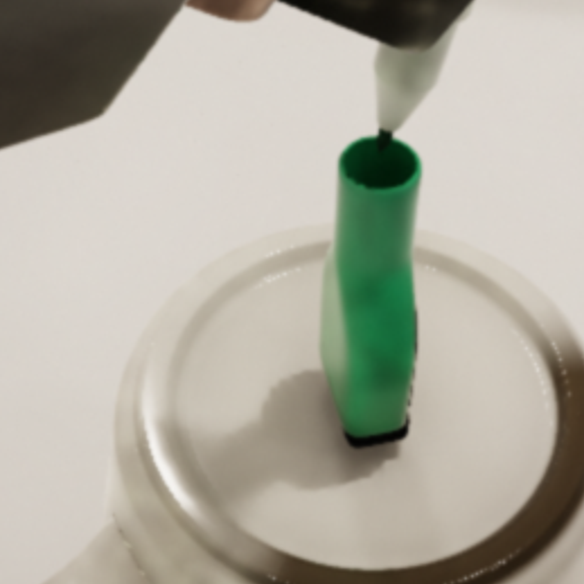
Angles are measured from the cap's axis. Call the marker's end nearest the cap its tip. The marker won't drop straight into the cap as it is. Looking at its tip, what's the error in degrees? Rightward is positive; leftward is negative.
-10°
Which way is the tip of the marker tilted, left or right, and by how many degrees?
Left, 10 degrees
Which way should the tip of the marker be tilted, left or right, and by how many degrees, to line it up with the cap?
Right, 10 degrees
